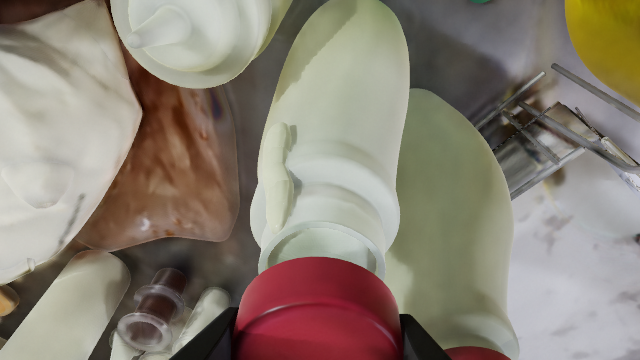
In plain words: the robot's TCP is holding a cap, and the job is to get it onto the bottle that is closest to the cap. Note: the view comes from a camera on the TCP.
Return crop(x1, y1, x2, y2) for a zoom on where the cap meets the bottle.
crop(190, 90, 460, 360)
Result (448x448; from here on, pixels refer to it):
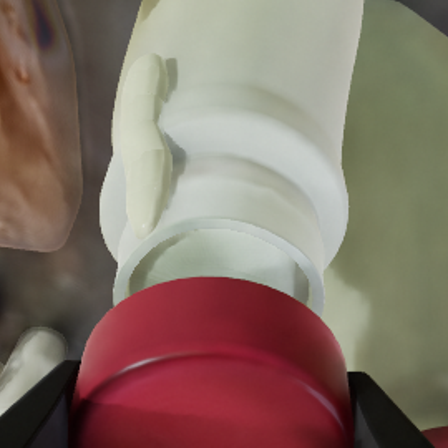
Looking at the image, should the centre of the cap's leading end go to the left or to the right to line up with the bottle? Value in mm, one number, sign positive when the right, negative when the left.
-0.5
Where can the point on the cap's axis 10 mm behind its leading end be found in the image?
(210, 436)
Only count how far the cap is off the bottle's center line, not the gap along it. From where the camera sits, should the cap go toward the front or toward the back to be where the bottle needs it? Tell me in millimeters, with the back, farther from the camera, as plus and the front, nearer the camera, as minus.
-3.5 mm
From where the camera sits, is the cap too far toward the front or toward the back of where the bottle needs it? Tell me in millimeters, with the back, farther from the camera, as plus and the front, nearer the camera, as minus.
+3.5 mm
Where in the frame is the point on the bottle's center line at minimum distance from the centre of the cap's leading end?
(211, 361)
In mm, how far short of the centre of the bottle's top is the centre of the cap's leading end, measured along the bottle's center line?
12.1 mm
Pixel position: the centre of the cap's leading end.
(213, 379)
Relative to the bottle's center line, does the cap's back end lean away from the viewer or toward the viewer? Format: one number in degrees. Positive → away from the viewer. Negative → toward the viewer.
-2
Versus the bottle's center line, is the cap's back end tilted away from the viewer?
No
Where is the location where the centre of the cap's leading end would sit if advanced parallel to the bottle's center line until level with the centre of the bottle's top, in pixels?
(216, 319)
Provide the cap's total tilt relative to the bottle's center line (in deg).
2
